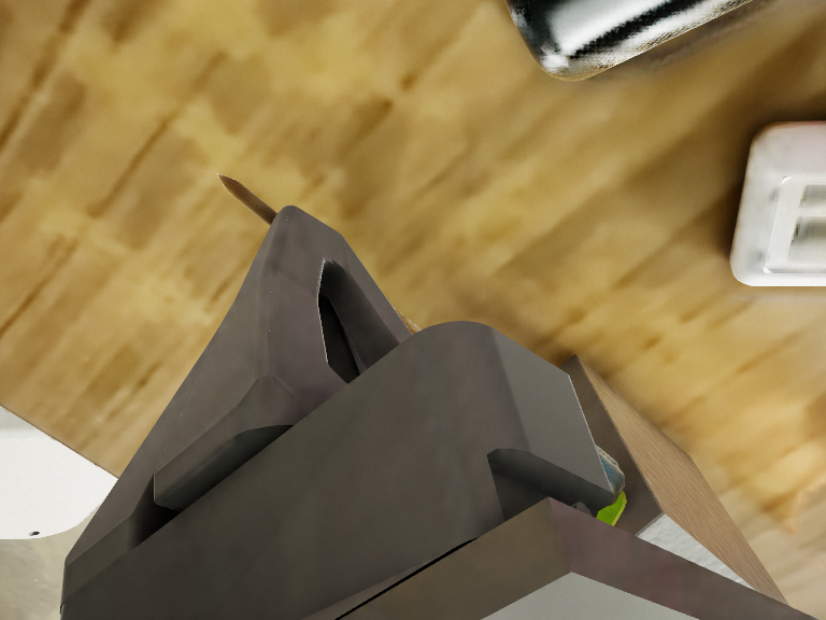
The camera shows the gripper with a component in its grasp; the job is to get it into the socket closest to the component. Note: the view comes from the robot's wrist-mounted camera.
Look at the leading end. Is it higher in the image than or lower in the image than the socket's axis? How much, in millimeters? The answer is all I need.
6.7 mm higher

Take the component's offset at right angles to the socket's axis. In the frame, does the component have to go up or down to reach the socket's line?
It has to go down in the frame.

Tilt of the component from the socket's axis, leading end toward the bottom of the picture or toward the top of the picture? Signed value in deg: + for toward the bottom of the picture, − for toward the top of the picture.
-1

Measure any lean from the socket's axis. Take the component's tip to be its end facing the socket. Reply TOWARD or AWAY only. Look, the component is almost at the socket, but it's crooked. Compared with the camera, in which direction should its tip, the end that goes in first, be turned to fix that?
TOWARD

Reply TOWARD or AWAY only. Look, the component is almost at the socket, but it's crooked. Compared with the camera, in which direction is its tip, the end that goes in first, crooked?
AWAY

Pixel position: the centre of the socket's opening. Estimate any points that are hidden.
(590, 512)

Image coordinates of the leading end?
(608, 491)

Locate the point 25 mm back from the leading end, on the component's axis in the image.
(540, 436)

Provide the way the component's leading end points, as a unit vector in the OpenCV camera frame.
[0.71, 0.58, 0.41]

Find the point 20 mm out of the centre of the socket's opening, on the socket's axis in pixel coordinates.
(534, 467)

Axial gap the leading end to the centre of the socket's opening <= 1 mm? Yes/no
Yes

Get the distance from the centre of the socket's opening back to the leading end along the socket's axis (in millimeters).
0.6

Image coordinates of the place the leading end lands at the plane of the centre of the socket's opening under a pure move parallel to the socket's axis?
(610, 492)
